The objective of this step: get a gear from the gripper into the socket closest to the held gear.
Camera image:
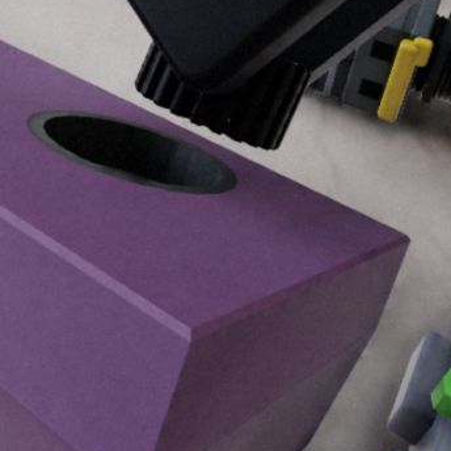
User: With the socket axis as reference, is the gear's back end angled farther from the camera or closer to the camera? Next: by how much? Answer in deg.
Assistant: 4° farther

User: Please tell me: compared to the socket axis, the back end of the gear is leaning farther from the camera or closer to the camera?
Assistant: Farther
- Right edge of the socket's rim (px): (222, 176)
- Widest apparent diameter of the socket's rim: 186 px
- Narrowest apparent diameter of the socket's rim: 49 px
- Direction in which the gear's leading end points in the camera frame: [-0.40, 0.91, 0.10]
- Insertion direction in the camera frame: [-0.31, 0.93, 0.17]
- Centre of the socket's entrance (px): (134, 148)

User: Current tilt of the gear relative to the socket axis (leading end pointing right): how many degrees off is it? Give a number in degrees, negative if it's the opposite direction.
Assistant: -6

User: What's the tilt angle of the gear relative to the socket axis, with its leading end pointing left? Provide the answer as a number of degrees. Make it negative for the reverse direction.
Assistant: 6

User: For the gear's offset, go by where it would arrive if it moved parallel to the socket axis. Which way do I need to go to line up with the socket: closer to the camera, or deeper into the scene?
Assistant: Closer to the camera.

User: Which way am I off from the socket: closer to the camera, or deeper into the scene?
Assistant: Deeper into the scene.
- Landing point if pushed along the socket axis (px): (192, 160)
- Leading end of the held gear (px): (206, 117)
